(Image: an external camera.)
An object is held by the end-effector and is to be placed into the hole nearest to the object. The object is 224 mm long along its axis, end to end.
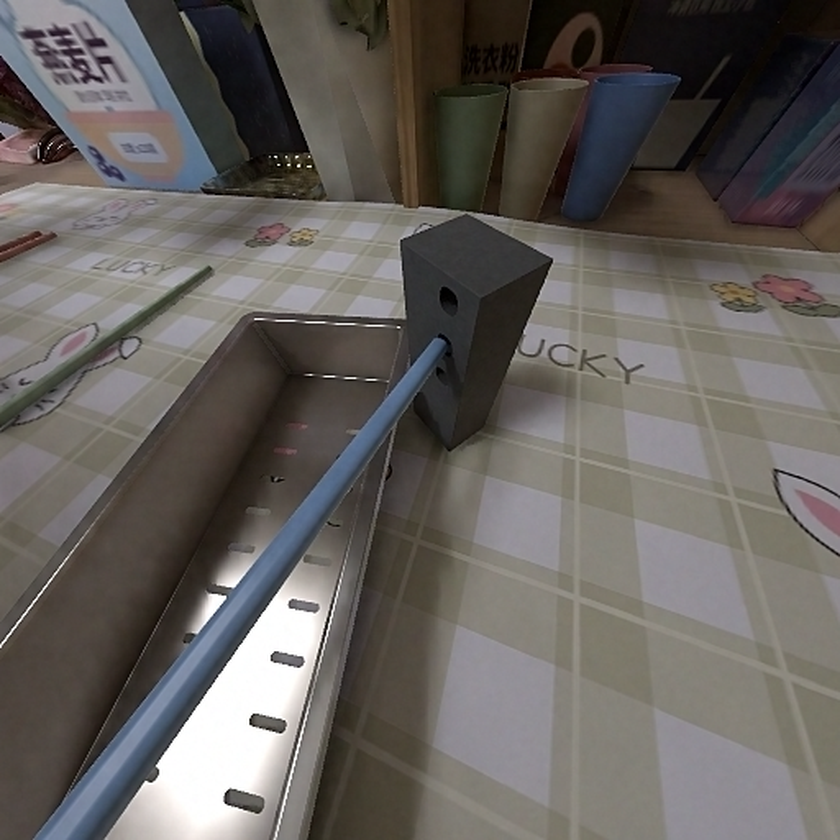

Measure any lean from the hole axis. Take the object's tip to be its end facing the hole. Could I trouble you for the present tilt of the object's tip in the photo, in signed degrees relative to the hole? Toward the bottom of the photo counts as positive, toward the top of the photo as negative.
-17°

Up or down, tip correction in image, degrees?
Down 17°

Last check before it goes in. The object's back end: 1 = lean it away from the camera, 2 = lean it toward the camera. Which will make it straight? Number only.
1

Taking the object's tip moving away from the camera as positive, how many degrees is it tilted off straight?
16°

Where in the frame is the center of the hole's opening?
x=444, y=345

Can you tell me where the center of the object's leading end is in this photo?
x=441, y=343

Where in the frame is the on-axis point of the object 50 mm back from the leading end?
x=335, y=484

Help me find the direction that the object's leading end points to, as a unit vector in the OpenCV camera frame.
[0.50, -0.75, 0.44]

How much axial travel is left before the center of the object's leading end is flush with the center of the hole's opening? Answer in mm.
2 mm

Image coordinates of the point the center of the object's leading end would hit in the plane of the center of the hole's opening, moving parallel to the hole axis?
x=445, y=341

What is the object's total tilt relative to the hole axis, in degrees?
23°
